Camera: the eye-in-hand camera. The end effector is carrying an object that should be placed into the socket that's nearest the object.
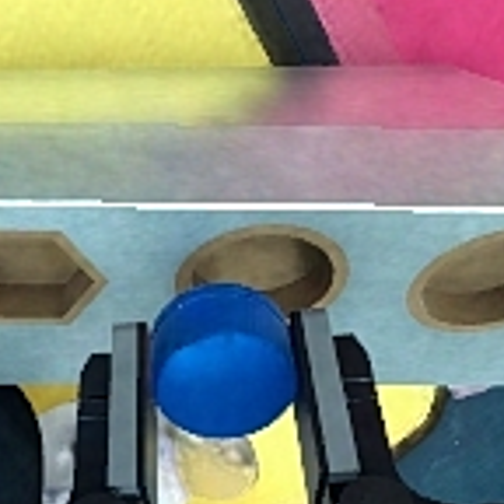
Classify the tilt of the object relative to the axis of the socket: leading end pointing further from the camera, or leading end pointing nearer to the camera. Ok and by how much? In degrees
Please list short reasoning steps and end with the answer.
If it were straight, the object would be seen about 57° from end-on
It's seen about 38° from end-on
Its rear end leans 57 - 38 = 19° nearer to the camera, so its leading end points further from the camera
Answer: further, 19°
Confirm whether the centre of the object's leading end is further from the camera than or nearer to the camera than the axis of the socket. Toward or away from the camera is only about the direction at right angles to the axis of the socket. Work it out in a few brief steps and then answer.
Leading end at [219, 339], socket at [261, 283]
Gap along the axis ≈ 19.8 mm
Pushed straight in, it lands at [213, 267]
Its miss has a component of 20.9 px nearer to the camera
Scale that way ≈ 2.63 px/mm
Offset = 20.9 / 2.63 = 7.9 mm
Answer: nearer
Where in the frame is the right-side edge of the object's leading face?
[288, 331]
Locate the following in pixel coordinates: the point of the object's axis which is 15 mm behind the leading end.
[223, 385]
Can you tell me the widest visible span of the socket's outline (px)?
146 px
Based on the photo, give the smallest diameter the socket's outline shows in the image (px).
87 px
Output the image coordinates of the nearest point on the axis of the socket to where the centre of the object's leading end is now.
[269, 353]
